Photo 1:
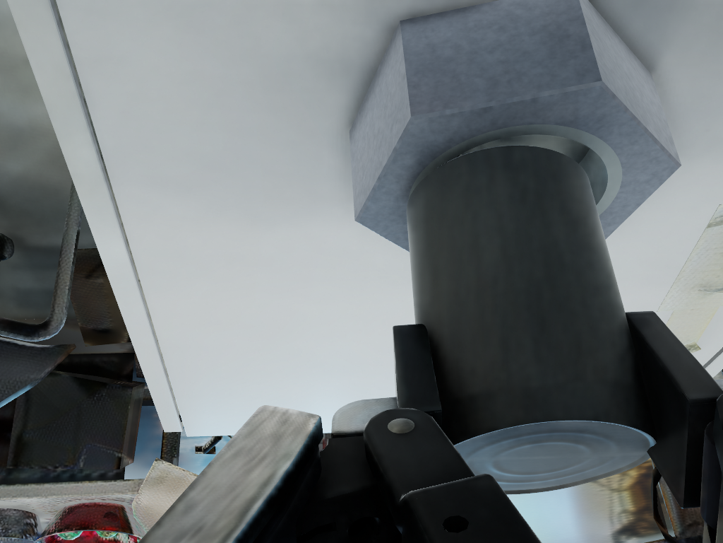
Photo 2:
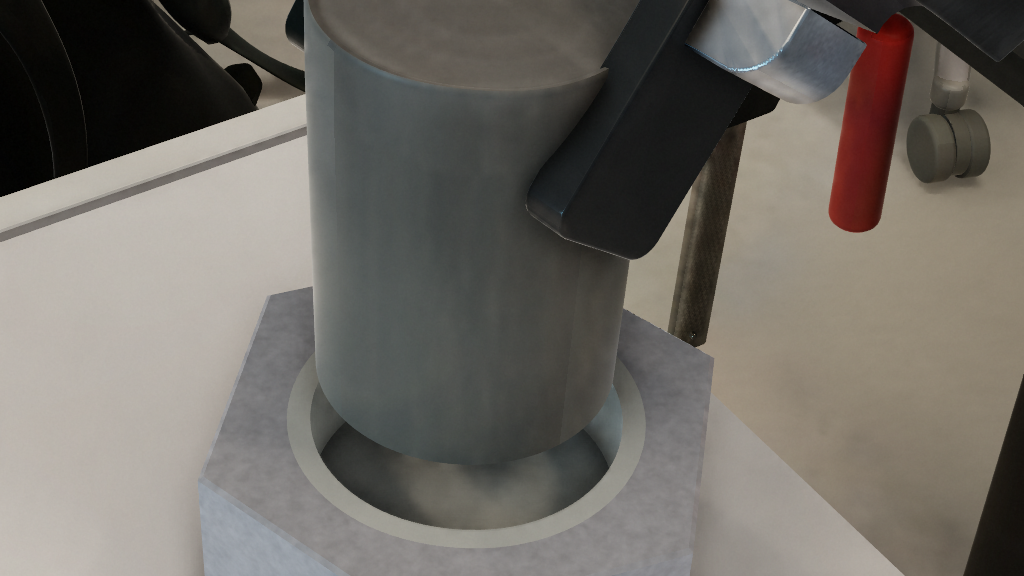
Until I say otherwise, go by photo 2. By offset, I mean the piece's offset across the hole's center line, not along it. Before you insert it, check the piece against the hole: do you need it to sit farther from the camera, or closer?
Closer
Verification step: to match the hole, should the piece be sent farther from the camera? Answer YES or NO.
NO
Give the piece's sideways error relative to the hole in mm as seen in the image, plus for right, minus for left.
-0.6 mm
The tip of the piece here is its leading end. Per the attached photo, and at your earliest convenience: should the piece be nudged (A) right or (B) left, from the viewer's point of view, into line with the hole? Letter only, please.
A
